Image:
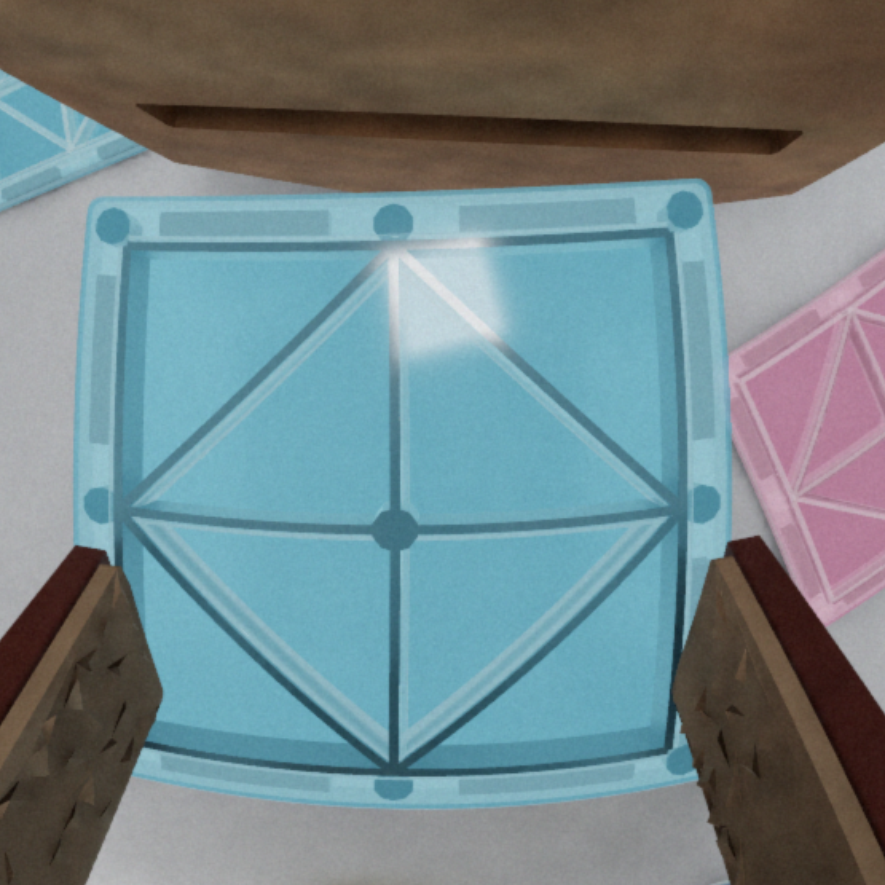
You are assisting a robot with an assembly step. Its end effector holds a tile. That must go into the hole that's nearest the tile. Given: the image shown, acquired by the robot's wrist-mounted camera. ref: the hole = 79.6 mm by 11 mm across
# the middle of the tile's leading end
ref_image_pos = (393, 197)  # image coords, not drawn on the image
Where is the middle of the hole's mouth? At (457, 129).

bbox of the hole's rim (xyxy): [131, 103, 807, 154]
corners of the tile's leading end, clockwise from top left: (91, 195), (706, 176), (689, 189), (111, 207)
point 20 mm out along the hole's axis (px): (443, 304)
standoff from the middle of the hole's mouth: 8 mm
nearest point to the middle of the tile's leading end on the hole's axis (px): (452, 199)
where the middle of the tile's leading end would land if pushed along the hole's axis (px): (400, 128)
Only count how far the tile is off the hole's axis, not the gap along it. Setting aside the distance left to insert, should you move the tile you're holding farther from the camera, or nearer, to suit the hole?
Nearer
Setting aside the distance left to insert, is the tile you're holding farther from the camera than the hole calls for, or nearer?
Farther
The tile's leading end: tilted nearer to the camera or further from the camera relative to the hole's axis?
further
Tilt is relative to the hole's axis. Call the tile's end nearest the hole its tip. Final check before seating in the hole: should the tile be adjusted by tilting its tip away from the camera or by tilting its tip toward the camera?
It should be adjusted by tilting its tip 5° toward the camera.
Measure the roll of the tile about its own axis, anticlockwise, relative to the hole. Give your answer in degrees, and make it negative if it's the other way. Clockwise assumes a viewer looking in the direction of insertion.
-6
